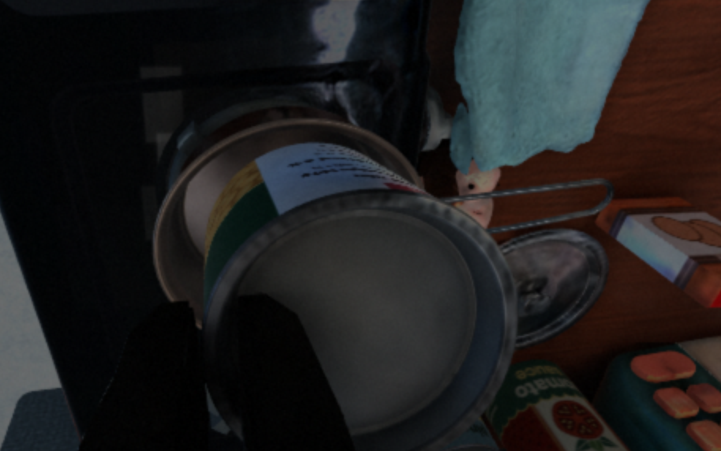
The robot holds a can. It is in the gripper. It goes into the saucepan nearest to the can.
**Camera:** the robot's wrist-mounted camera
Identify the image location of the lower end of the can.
(309, 244)

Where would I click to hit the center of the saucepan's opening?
(293, 248)

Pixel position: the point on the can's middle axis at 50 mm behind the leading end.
(356, 331)

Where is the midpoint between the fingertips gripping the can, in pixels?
(220, 343)

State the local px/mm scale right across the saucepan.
2.9

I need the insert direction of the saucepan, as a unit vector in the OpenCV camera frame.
[-0.10, -0.48, 0.87]

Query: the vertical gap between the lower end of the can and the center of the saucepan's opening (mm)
12 mm

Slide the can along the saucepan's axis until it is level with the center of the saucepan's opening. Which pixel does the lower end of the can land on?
(301, 223)

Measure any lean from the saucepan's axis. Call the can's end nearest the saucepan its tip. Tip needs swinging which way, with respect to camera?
Toward the camera.

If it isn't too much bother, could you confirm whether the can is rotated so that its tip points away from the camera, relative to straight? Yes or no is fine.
Yes

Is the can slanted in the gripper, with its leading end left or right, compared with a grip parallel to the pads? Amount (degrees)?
Left, 1.0°

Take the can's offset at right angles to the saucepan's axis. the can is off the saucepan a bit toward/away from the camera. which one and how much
toward, 9 mm

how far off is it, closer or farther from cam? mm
closer, 9 mm

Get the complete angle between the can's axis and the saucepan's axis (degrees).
14.4°
